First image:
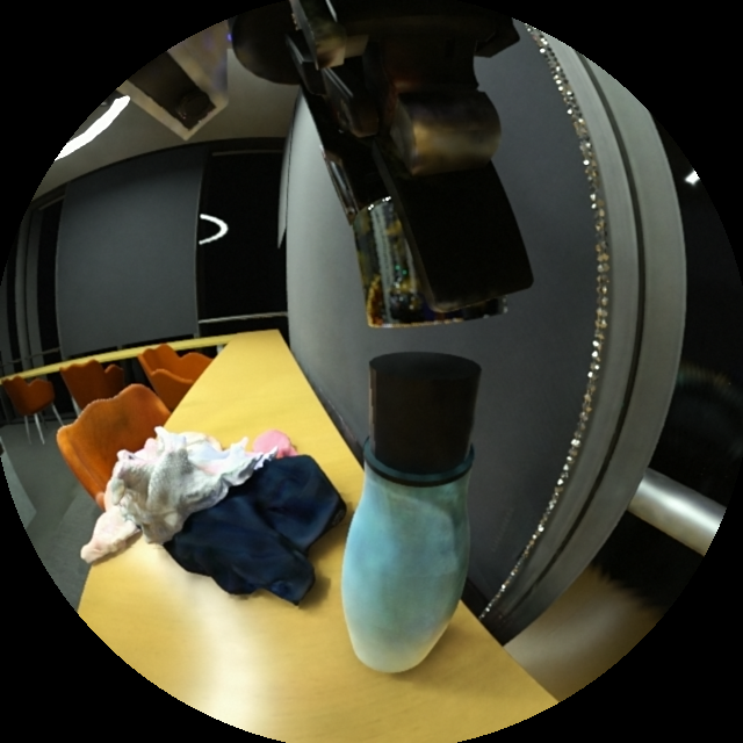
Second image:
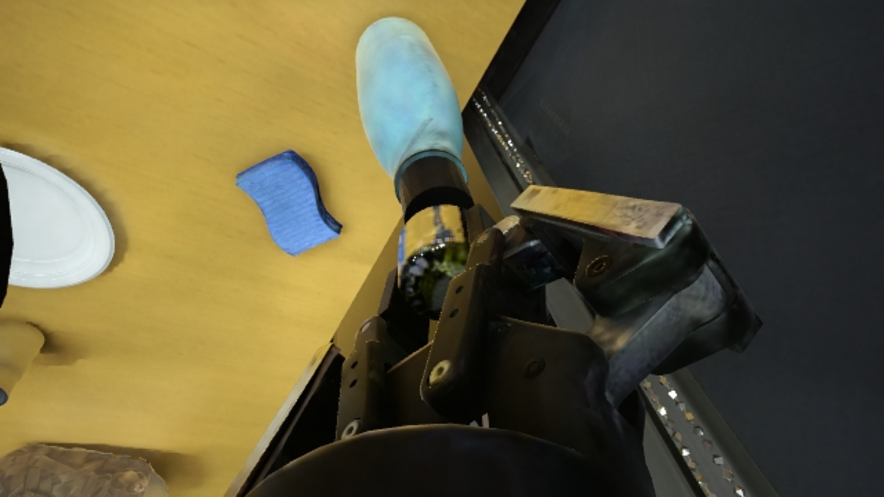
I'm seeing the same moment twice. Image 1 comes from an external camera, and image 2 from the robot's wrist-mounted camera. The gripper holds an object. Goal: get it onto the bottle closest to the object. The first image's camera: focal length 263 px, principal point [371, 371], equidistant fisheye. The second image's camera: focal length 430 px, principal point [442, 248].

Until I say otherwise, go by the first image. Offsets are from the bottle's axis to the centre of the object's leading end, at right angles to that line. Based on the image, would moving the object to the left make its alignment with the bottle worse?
No
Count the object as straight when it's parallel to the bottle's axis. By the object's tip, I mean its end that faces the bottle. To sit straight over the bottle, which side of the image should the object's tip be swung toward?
Left
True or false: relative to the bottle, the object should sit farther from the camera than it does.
True
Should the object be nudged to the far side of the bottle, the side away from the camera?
Yes
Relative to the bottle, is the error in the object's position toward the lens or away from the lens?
Toward the lens
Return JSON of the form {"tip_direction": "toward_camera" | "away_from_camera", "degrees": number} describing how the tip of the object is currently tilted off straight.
{"tip_direction": "away_from_camera", "degrees": 3}
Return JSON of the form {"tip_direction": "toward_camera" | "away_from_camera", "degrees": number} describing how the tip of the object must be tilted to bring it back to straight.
{"tip_direction": "toward_camera", "degrees": 3}
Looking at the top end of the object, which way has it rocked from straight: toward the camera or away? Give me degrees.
Toward the camera, 3°
